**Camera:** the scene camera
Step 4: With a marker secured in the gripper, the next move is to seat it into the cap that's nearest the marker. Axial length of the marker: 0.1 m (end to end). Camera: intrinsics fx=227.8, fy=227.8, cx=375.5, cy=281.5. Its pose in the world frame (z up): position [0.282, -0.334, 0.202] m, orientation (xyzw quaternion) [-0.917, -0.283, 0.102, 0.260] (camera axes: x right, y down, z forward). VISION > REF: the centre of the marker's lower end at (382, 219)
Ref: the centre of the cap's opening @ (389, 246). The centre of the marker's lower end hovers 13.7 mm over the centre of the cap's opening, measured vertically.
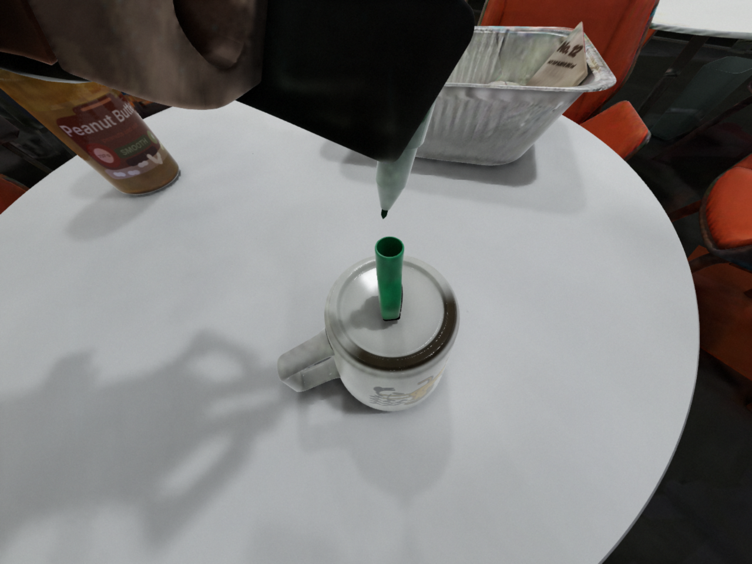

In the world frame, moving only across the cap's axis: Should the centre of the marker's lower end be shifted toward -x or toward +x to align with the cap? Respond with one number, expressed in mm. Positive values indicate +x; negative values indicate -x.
+1.4
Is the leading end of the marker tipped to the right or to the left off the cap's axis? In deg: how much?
Left, 10°
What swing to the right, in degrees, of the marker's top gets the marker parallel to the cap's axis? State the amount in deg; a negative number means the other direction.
-10
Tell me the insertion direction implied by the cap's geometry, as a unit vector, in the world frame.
[0.00, 0.00, -1.00]
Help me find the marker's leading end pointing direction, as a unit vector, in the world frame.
[-0.16, -0.06, -0.98]
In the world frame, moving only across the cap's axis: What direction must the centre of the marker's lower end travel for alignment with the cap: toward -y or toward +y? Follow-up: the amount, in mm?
+y, 1.9 mm
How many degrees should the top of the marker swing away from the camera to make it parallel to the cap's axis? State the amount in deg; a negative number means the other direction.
+3
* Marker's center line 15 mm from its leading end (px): (392, 176)
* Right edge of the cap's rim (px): (402, 246)
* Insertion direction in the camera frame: [0.04, 0.53, 0.84]
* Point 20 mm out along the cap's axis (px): (390, 200)
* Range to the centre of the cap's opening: 8.4 cm
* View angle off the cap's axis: 41°
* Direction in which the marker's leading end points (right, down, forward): [-0.13, 0.49, 0.86]
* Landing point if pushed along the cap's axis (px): (383, 248)
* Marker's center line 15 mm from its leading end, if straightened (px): (382, 174)
